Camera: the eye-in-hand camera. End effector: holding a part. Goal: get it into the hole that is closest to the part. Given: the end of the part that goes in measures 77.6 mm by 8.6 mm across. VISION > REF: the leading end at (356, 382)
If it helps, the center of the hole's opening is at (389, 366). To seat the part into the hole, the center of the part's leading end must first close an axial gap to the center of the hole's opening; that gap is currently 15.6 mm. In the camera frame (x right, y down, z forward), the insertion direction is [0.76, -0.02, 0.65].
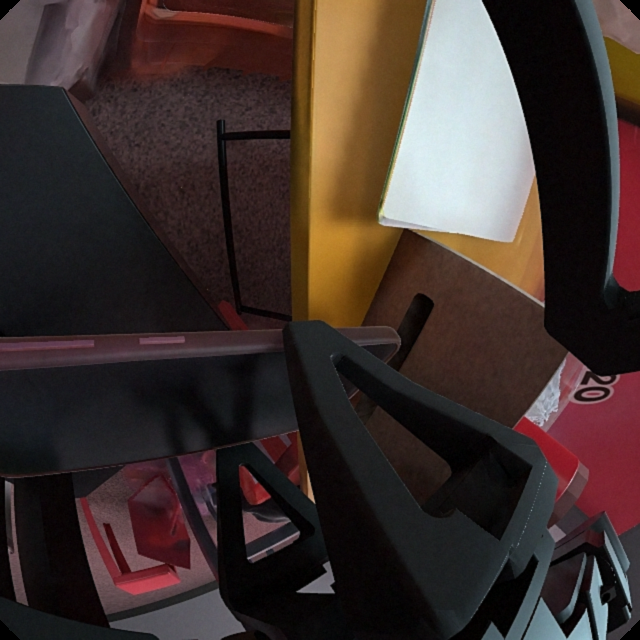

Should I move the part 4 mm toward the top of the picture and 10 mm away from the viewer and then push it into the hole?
No. That move goes the wrong way. Roll the part 15° anticlockwise, as seen from its back end. Shift the part 4 mm toward the top of the picture and 10 mm toward the viewer. Then slide it straight in.
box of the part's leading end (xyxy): [323, 337, 399, 417]
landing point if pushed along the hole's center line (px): (377, 377)
